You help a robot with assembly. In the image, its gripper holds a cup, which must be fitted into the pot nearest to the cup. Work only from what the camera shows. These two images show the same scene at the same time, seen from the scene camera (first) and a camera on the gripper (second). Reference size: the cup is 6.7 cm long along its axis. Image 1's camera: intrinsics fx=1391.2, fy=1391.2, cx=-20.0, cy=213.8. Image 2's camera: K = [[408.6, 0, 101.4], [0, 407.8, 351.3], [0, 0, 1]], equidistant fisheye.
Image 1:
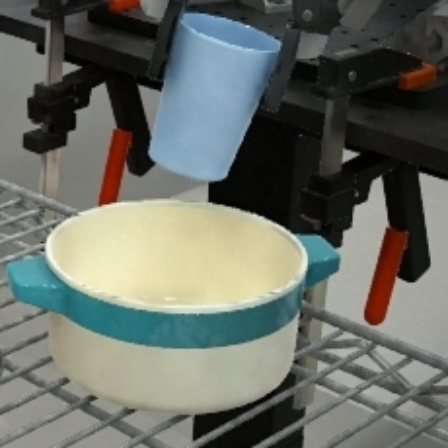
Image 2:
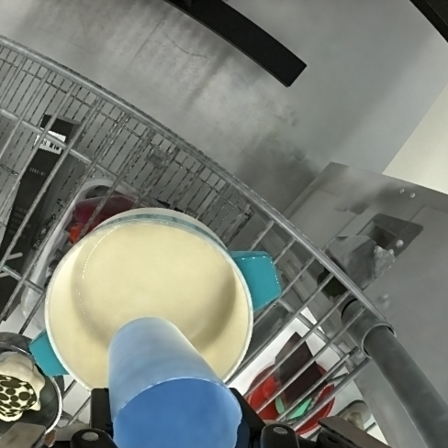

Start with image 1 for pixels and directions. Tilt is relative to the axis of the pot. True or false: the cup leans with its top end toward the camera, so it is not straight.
False

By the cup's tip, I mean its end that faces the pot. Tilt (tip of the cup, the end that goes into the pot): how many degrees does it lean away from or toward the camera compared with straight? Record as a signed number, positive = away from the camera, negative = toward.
-2°

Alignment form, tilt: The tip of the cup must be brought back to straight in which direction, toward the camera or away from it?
The tip must be brought back 2° away from the camera.

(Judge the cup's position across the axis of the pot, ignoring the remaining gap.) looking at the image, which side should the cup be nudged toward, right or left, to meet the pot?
left

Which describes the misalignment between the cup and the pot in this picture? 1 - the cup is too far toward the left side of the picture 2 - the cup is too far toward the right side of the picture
2

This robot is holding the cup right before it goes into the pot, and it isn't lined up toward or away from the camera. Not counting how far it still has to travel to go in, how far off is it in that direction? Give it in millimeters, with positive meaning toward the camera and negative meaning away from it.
-6.0 mm

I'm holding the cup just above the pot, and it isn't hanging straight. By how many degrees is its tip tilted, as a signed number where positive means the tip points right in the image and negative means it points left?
-14°
